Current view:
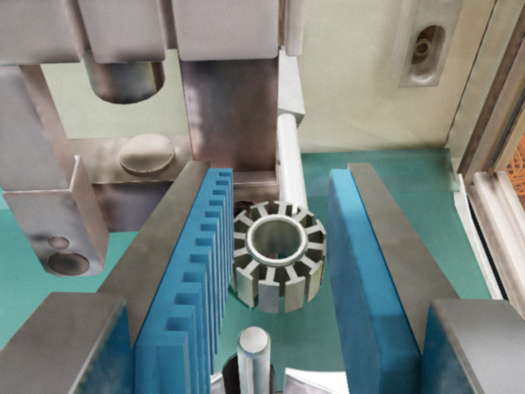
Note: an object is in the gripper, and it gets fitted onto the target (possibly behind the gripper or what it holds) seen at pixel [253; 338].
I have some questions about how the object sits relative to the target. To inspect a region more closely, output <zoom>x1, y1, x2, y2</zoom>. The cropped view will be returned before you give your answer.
<zoom>180, 174, 400, 394</zoom>
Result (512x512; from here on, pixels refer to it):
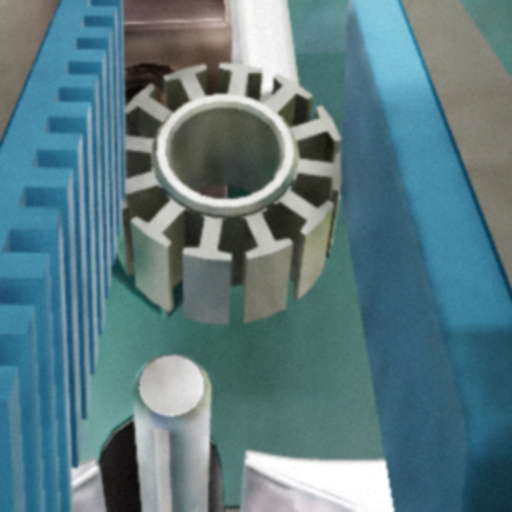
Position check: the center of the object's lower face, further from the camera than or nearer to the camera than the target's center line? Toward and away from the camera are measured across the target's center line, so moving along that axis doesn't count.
further
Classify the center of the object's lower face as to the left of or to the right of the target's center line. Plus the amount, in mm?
right, 4 mm
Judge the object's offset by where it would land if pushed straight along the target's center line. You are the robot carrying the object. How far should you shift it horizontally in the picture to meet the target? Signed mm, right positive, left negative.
-4 mm
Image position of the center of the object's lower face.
(222, 230)
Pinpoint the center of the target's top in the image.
(171, 384)
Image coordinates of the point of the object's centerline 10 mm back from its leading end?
(224, 159)
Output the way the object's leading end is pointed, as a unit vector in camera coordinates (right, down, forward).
[0.00, 0.63, 0.78]
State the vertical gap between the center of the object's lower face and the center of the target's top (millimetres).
23 mm
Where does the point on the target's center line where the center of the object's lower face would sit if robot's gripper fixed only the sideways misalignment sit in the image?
(167, 252)
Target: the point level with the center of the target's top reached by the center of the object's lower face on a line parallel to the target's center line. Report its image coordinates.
(218, 363)
